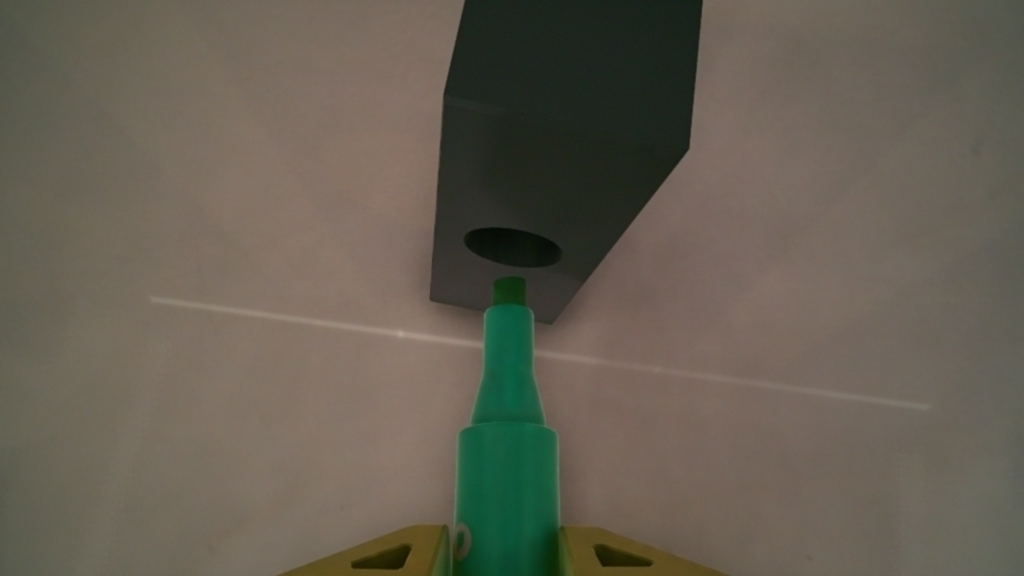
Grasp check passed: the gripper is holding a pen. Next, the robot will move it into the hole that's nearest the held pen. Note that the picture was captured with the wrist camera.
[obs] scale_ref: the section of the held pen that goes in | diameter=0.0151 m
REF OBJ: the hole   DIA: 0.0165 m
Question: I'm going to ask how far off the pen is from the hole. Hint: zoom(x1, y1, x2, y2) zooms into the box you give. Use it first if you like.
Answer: zoom(270, 86, 760, 576)
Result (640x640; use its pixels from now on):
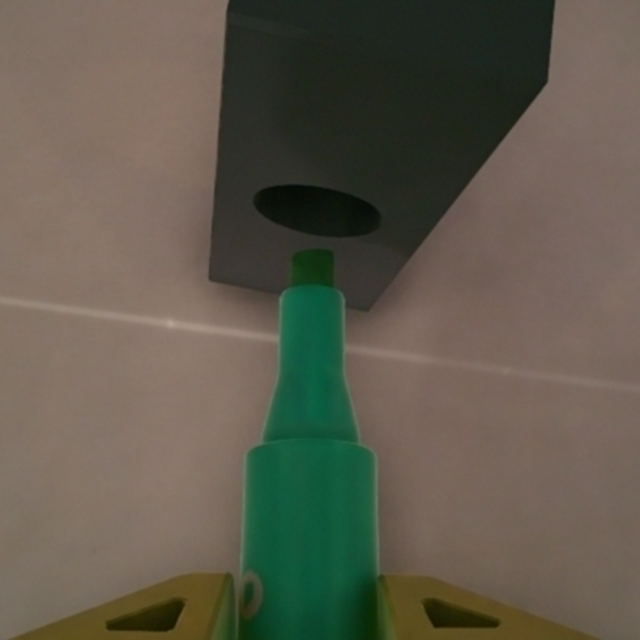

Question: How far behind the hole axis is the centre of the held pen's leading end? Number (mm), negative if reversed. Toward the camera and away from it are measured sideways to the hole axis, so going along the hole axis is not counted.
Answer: 3.3

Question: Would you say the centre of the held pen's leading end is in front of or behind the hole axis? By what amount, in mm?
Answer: 3.3 mm behind

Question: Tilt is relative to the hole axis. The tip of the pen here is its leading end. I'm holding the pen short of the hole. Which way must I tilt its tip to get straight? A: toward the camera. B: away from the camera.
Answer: A

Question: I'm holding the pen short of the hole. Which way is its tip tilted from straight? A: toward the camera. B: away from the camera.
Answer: B

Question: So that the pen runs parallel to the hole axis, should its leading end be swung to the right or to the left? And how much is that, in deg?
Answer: 8° right

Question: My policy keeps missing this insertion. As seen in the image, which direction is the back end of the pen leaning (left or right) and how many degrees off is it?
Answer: Right, 8 degrees

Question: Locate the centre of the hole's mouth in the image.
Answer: [317, 212]

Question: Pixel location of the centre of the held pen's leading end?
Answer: [313, 249]

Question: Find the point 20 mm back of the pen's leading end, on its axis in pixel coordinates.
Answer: [311, 402]

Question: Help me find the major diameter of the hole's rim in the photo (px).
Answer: 132

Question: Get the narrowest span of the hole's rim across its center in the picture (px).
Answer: 49

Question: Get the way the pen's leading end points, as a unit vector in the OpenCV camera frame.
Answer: [0.01, -0.90, 0.43]

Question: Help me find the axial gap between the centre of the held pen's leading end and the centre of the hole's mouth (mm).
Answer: 3.7

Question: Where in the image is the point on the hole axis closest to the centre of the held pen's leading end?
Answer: [312, 240]

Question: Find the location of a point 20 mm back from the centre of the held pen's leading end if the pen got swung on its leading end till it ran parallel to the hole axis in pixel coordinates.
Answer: [285, 404]

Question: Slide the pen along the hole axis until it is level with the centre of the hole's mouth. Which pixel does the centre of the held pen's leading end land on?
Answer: [317, 222]
